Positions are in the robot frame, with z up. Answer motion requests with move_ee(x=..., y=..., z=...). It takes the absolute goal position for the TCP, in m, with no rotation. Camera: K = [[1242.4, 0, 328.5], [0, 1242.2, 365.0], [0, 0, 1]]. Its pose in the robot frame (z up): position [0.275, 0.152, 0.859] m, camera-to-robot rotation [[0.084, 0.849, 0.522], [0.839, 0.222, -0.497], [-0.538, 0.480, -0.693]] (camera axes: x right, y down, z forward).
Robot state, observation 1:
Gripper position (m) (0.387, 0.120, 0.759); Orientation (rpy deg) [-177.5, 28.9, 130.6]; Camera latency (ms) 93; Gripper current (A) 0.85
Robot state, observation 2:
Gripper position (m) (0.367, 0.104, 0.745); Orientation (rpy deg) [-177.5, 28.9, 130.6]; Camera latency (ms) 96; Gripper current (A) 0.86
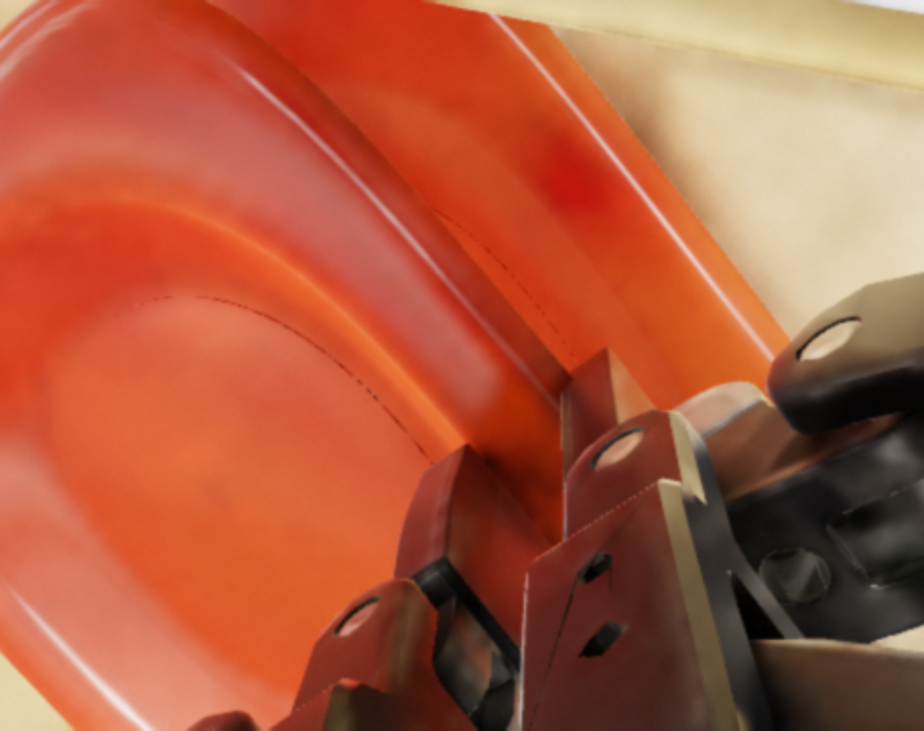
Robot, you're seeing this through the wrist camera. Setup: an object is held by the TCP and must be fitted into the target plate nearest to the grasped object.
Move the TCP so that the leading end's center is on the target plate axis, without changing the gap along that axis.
move_ee(x=0.376, y=0.099, z=0.745)
